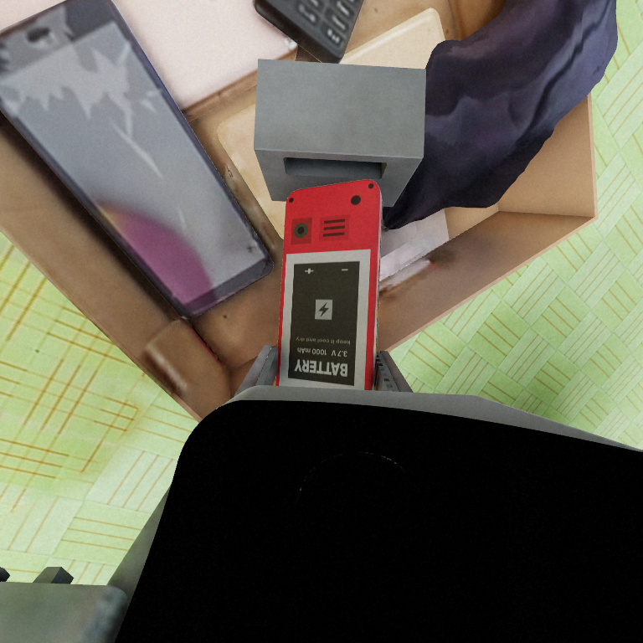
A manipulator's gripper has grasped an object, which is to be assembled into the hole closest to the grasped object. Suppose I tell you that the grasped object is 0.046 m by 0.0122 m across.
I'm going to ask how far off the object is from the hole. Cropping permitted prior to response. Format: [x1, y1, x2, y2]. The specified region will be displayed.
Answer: [170, 110, 480, 420]
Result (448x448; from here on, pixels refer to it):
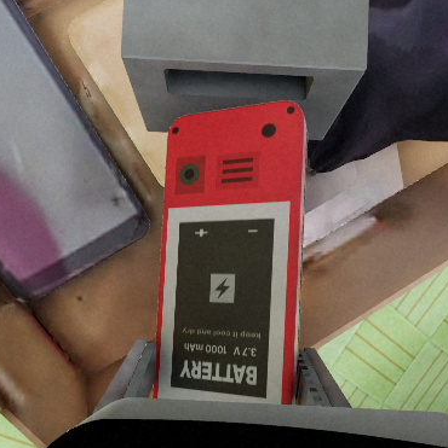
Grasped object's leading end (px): (237, 116)
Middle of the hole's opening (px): (237, 85)
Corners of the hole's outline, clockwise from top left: (163, 68), (315, 76), (304, 100), (168, 93)
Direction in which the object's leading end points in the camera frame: [0.05, -1.00, 0.04]
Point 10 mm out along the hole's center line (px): (236, 115)

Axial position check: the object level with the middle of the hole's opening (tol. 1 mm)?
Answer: No
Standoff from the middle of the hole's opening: 7.8 mm
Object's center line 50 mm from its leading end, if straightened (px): (230, 264)
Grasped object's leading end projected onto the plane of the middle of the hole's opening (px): (237, 93)
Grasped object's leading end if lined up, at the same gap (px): (236, 109)

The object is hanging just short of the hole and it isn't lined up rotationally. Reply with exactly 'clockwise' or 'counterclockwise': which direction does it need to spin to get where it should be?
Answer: clockwise

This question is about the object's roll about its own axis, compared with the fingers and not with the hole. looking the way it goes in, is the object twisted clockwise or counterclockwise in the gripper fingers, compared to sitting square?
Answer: counterclockwise

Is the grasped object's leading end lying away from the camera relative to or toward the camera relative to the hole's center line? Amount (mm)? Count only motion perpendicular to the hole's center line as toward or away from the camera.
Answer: Away, 4.2 mm

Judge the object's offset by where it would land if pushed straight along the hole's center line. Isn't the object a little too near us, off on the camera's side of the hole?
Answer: No
